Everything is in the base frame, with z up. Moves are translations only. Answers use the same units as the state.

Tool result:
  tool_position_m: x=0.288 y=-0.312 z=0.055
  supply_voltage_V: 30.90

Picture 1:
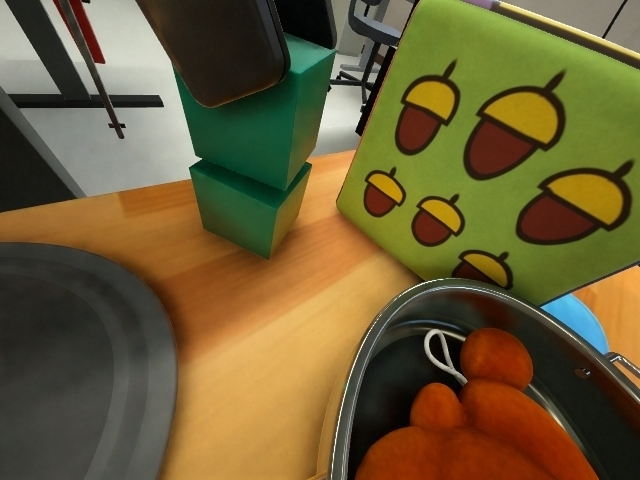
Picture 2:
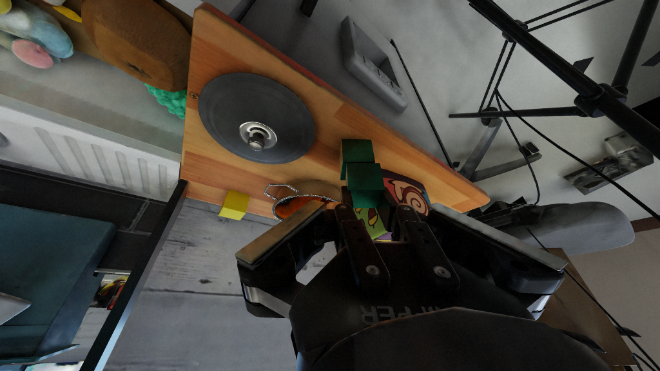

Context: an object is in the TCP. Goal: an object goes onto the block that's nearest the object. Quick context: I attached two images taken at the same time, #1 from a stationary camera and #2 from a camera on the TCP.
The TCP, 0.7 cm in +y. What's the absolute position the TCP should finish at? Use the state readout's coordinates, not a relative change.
x=0.288 y=-0.305 z=0.055

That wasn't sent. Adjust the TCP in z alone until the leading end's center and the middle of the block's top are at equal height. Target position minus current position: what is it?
x=0.000 y=0.000 z=-0.003
